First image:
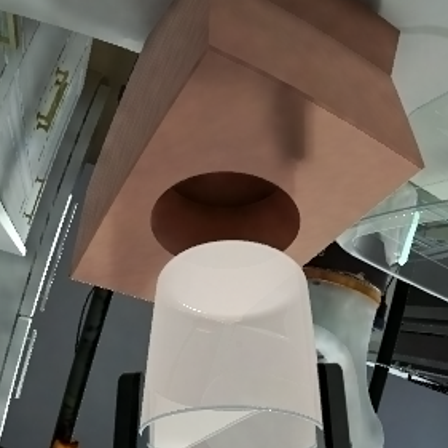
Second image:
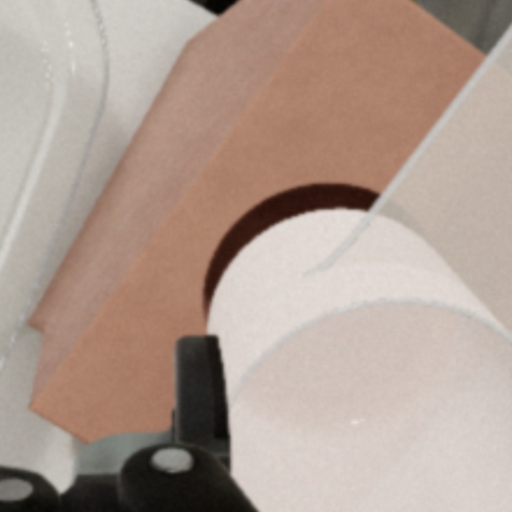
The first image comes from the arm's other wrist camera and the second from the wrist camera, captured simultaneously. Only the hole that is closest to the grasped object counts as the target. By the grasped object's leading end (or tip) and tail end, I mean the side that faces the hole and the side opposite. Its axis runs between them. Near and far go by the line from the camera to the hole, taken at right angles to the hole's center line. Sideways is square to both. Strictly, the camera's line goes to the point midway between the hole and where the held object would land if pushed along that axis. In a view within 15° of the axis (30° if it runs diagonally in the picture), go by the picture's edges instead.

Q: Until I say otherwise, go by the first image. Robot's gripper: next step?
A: Shift the grasped object 2.0 mm left and 3.0 mm towards the camera. Then slide it straight in.

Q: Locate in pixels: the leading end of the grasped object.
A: (232, 282)

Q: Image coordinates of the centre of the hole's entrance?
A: (225, 225)

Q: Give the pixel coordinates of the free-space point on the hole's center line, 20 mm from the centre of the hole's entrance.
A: (225, 278)

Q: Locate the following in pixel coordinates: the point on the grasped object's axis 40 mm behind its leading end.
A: (232, 410)

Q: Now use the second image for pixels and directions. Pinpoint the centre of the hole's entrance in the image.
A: (322, 298)

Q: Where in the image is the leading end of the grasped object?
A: (330, 322)

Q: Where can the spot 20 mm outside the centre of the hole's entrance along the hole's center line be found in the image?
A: (339, 339)

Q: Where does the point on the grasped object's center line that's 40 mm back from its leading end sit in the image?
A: (375, 431)

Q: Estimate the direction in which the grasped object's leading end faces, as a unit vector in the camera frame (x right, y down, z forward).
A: [0.00, -0.34, 0.94]

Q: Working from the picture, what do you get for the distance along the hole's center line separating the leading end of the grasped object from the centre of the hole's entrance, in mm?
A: 19.5 mm

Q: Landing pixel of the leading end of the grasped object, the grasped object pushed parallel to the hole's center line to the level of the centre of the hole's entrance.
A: (313, 283)

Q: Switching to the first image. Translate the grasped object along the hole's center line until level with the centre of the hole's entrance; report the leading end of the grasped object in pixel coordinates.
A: (231, 231)
